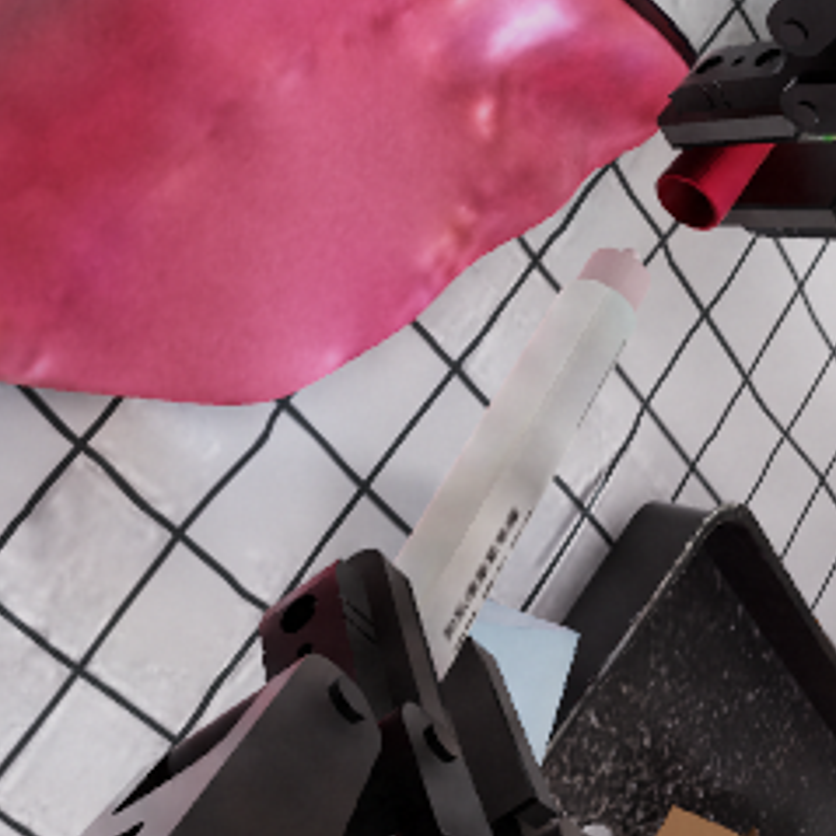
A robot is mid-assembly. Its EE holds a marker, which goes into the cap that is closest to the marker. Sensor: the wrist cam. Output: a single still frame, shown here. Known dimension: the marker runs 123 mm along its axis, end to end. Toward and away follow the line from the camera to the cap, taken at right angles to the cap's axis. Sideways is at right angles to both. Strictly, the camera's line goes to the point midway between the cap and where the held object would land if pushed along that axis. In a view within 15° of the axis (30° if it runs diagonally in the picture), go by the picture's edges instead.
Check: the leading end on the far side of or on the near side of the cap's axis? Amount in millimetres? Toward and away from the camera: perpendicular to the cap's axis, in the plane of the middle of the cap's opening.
17.3 mm to the near side
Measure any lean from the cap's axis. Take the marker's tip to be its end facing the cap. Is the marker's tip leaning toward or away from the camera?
It's leaning away from the camera.
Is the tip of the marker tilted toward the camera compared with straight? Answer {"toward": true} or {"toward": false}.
{"toward": false}
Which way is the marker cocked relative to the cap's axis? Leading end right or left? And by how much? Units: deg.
6° left
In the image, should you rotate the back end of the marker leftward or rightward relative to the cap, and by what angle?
Leftward, 6°
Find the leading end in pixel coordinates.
(632, 250)
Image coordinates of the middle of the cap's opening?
(686, 203)
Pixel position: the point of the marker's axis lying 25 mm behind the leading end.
(576, 346)
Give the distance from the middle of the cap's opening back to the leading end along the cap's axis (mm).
27.4
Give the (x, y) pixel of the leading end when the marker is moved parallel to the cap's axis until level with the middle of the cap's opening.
(706, 158)
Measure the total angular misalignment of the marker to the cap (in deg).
11
